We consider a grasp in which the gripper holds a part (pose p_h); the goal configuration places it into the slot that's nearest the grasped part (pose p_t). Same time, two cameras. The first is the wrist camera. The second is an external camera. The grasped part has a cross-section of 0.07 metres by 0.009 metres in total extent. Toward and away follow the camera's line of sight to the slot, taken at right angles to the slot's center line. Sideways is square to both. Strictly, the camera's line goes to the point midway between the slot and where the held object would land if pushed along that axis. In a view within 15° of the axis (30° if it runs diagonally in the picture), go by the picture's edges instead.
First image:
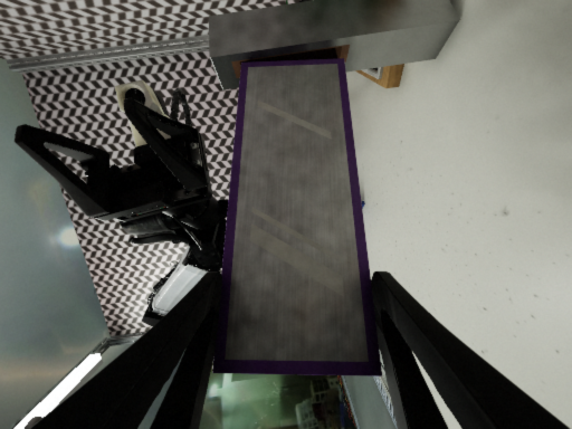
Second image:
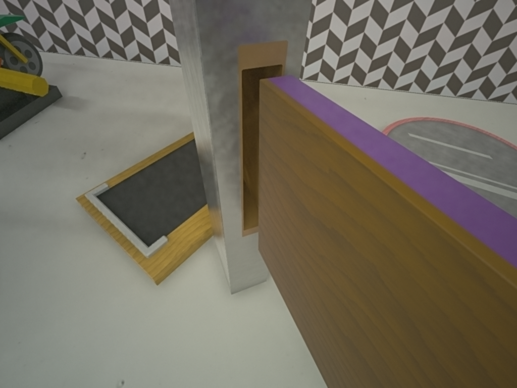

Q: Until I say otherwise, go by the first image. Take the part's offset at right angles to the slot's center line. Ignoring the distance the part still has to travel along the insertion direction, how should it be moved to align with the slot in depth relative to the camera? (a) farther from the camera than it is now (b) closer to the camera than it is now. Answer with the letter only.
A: a

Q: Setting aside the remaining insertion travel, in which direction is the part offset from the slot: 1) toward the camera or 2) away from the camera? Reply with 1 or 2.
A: 1

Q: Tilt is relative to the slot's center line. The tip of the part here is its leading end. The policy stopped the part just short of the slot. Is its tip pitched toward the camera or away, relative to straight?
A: Its tip is pitched away from the camera.

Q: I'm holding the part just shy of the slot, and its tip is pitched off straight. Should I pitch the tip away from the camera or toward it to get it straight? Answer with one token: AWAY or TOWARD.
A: TOWARD

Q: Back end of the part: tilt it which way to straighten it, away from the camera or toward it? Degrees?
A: Away from the camera, 2°

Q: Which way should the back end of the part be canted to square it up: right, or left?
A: It should be canted right.

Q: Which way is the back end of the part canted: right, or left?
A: It's canted left.

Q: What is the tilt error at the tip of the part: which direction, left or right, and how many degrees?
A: Right, 7°
